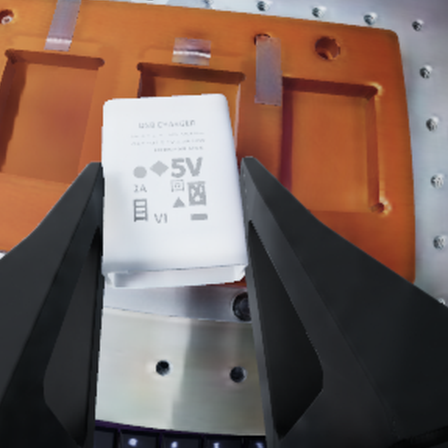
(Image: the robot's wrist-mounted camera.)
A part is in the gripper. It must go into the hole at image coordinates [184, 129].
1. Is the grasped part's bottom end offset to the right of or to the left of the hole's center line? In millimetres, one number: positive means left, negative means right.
3

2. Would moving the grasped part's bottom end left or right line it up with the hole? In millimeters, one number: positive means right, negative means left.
3

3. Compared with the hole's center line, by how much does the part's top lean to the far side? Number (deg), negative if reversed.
7.6

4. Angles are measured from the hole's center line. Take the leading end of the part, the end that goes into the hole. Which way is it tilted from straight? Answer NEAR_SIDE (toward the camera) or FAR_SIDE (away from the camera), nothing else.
NEAR_SIDE

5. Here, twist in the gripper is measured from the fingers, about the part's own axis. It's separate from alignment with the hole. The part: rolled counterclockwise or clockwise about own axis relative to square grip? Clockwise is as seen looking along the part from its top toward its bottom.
counterclockwise

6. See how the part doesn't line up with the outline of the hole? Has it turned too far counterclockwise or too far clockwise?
counterclockwise

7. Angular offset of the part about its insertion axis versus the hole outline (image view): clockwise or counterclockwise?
counterclockwise

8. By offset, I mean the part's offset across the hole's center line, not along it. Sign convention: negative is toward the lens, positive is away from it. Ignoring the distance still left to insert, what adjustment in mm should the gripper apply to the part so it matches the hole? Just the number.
29

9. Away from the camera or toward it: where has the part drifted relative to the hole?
Toward it
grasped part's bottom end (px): [170, 206]
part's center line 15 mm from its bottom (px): [170, 187]
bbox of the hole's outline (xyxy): [115, 60, 245, 205]
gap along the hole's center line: 15 mm
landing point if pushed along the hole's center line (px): [169, 215]
